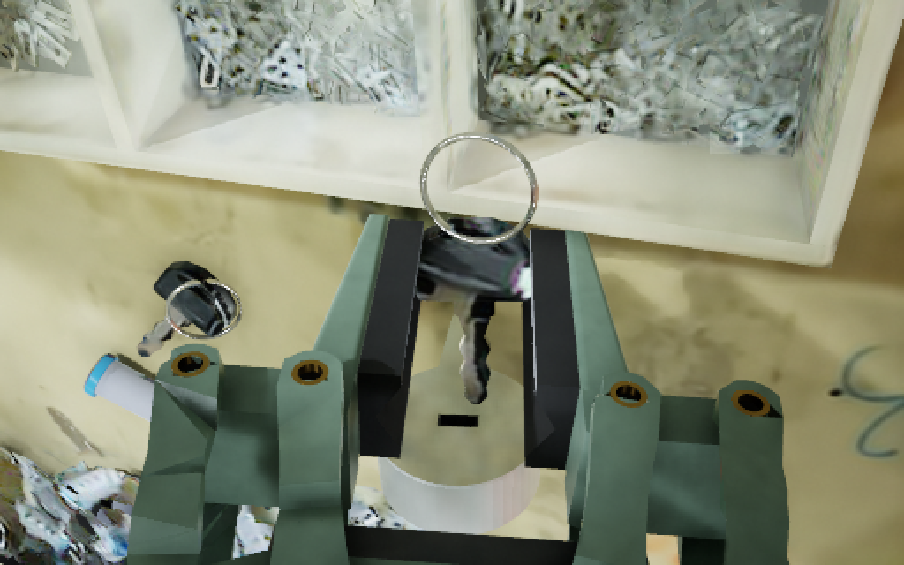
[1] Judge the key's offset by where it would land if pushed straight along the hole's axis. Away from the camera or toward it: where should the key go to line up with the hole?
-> Toward it

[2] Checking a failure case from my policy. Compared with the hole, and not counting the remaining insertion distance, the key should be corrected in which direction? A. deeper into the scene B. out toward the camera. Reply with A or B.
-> B

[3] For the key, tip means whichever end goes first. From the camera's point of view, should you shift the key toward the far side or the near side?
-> The near side

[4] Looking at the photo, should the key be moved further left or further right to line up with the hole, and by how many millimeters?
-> Further left, 4.6 mm

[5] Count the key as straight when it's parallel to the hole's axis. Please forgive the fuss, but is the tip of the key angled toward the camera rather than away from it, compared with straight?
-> No

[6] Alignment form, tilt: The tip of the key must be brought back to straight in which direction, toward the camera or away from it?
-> The tip must be brought back 2° toward the camera.

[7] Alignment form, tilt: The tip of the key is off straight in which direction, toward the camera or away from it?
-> The tip is off straight by 2° away from the camera.
